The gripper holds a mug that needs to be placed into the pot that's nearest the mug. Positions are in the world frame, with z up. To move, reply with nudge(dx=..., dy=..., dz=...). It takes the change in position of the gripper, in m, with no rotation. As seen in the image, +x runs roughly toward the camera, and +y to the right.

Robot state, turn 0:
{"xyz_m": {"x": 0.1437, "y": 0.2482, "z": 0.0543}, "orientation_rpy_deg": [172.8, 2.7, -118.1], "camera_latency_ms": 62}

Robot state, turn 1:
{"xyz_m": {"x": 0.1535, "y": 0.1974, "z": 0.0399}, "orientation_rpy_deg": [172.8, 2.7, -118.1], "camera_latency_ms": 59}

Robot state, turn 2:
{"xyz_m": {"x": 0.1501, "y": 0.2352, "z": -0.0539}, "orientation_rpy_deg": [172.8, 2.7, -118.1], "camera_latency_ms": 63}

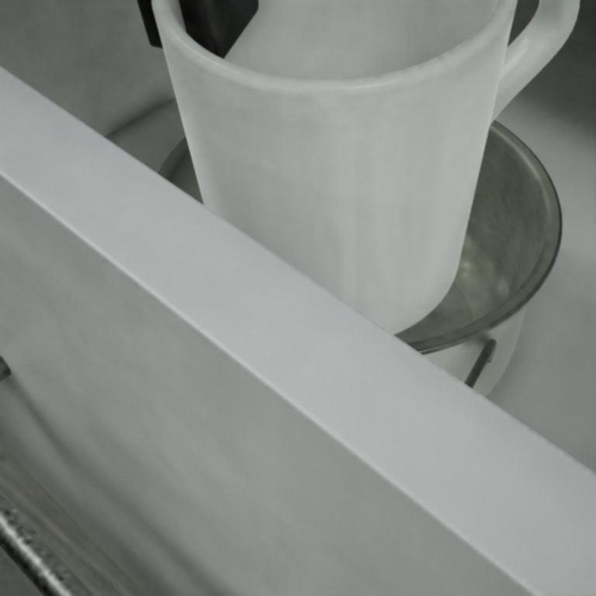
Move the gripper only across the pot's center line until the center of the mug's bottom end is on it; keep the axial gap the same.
nudge(dx=-0.0260, dy=0.0069, dz=0.0000)
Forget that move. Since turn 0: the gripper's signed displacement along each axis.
{"x": 0.0064, "y": -0.0130, "z": -0.1082}
